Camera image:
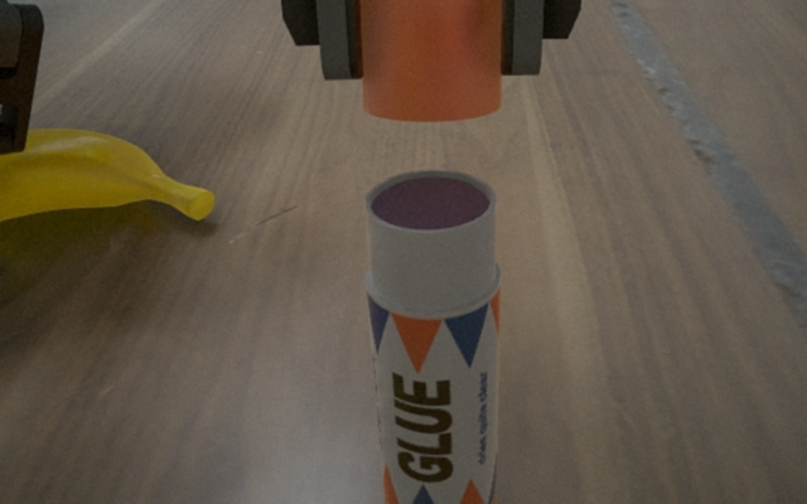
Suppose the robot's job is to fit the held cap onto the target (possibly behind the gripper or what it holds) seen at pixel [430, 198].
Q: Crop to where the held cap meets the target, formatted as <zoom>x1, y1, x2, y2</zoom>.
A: <zoom>240, 0, 640, 400</zoom>
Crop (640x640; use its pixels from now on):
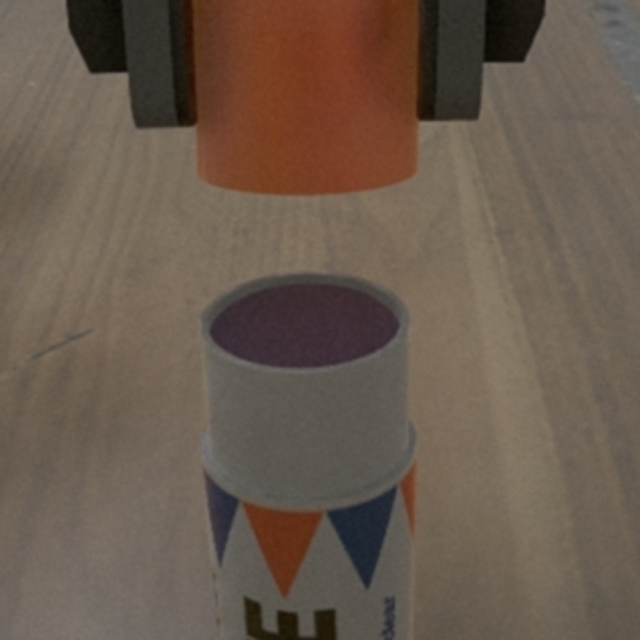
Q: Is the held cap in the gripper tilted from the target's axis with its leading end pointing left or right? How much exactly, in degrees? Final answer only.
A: Left, 1°
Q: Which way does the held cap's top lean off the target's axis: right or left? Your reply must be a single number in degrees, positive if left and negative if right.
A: -1
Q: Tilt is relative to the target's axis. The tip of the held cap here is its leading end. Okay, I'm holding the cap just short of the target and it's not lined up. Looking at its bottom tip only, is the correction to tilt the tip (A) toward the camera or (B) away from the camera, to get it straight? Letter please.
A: B
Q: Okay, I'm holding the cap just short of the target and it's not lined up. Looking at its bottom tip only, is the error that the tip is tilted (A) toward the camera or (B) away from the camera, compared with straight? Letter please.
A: A
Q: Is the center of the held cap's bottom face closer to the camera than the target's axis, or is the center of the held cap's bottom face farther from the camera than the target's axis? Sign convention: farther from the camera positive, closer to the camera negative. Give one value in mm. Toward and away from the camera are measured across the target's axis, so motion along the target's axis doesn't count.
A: +15.8
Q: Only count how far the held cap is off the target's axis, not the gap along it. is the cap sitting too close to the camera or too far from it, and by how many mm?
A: too far from the camera, 15.8 mm
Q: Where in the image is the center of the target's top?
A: (304, 317)
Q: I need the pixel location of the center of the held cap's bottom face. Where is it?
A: (307, 169)
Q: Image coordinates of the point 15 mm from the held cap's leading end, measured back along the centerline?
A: (305, 44)
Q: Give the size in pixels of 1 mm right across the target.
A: 8.5
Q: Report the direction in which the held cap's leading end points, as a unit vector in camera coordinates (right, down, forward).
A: [0.02, 0.92, 0.38]
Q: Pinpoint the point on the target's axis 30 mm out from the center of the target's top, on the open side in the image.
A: (296, 67)
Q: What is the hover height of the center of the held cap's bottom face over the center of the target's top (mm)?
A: 12.0 mm
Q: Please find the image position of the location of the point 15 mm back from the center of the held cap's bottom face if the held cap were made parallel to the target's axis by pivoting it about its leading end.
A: (303, 49)
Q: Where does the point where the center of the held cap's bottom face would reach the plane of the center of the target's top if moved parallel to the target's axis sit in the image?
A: (309, 258)
